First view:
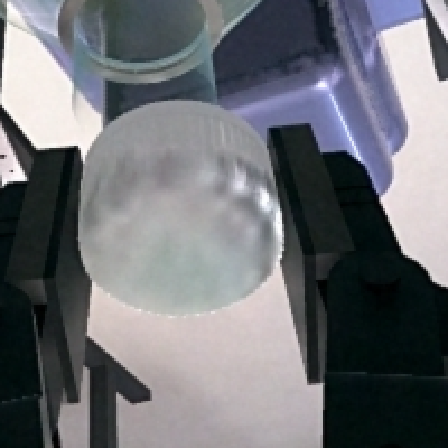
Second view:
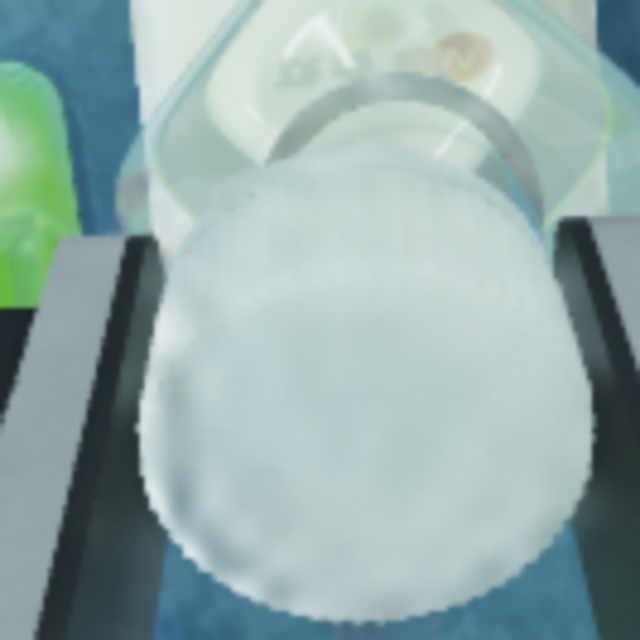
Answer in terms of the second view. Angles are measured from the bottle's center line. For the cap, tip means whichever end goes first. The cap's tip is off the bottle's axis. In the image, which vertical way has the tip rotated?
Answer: Up
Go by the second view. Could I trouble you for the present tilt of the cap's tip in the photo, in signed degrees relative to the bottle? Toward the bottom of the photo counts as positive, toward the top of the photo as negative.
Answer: -16°
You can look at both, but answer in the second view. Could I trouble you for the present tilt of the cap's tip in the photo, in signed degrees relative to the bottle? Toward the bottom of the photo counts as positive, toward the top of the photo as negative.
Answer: -16°
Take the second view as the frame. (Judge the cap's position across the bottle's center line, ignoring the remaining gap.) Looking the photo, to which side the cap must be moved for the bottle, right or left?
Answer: Right
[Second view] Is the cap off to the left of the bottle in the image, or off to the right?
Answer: It's off to the left.
